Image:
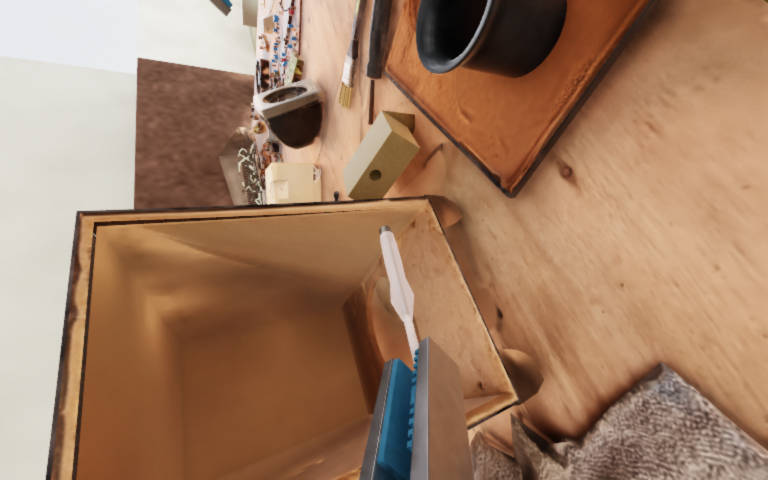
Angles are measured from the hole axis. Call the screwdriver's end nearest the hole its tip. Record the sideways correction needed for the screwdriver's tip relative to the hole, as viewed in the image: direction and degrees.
Left, 2°
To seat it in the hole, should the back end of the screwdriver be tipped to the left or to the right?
right
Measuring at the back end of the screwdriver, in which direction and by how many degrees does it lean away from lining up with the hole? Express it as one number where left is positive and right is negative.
+2°
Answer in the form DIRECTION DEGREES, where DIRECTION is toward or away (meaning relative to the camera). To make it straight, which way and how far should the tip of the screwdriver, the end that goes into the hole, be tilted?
toward 2
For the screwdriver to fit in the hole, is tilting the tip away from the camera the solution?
No
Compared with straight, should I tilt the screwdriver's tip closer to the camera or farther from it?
Closer to the camera.
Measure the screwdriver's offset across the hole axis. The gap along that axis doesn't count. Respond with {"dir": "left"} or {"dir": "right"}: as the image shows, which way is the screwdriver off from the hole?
{"dir": "left"}
